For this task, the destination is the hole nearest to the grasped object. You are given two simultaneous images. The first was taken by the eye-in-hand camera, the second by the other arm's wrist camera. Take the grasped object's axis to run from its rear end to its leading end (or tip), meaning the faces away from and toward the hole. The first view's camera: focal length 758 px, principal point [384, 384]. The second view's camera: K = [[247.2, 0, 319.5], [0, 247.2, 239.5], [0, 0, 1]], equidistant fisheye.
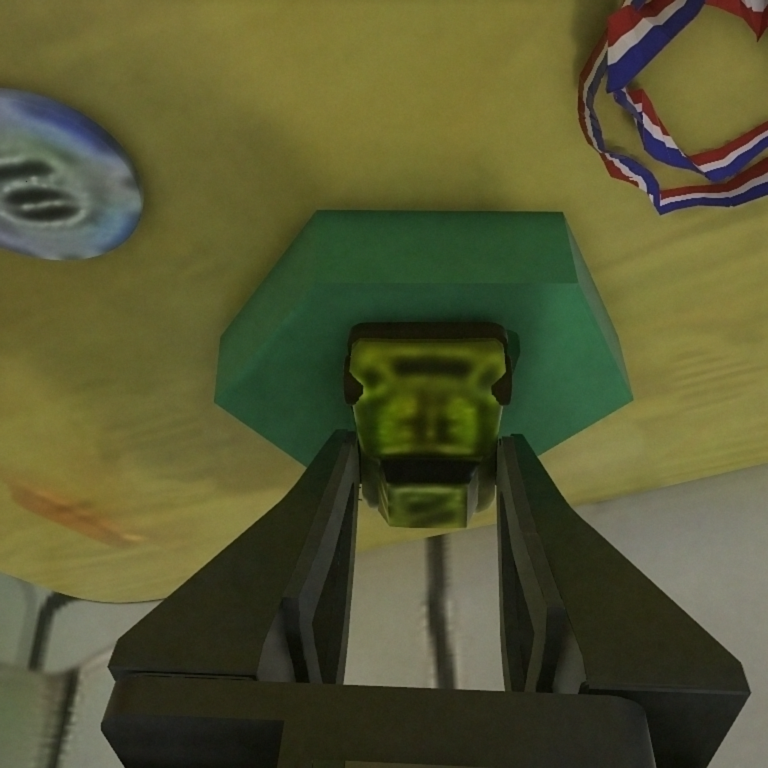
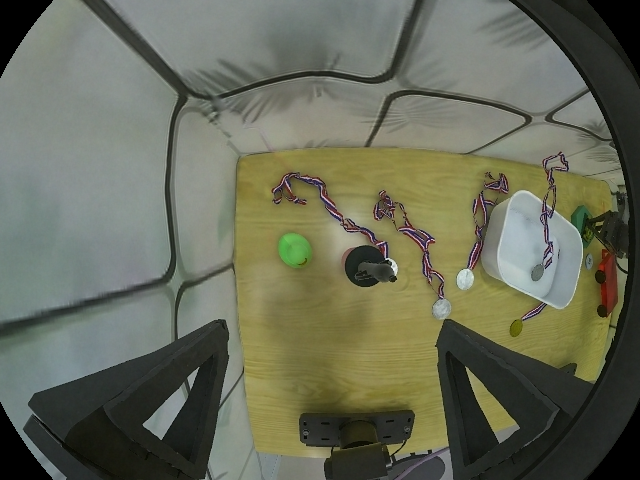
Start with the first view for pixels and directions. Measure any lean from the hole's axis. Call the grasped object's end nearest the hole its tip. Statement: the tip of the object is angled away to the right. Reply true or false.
true
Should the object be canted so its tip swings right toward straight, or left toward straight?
Left
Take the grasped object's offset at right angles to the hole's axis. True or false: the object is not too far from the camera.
True
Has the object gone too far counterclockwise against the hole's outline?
Yes
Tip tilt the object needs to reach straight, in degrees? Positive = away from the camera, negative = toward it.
-8°
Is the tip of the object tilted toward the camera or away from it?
away
